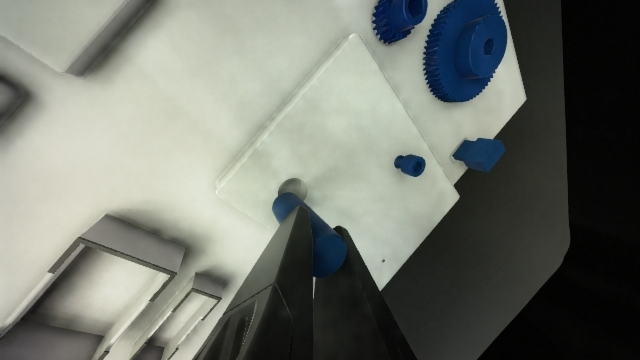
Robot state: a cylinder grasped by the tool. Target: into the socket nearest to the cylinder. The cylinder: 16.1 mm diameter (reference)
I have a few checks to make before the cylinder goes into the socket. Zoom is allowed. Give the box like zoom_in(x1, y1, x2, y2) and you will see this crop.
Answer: zoom_in(210, 120, 360, 270)
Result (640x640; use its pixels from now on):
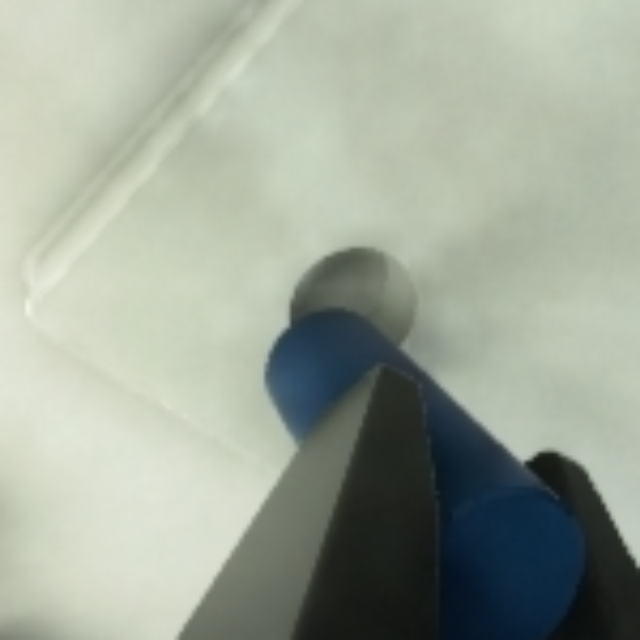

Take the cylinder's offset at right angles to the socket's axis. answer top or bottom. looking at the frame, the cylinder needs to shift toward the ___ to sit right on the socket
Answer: top

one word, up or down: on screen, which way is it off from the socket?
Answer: down

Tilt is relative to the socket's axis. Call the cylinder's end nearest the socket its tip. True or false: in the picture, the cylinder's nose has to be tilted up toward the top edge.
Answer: True

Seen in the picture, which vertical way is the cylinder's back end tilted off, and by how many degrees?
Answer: Up, 4°

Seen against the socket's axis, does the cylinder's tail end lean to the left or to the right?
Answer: Right

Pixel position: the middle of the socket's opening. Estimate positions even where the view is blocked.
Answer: [355, 310]

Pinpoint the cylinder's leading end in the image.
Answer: [327, 368]

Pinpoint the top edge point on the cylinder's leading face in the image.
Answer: [323, 307]

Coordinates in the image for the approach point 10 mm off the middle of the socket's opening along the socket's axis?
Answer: [377, 340]

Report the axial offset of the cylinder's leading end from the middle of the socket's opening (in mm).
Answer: 3 mm

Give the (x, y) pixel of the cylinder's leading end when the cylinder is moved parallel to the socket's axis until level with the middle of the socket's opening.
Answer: [322, 359]

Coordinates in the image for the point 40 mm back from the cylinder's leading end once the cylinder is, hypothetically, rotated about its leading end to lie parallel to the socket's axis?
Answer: [433, 558]

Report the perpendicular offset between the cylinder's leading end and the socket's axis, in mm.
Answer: 8 mm
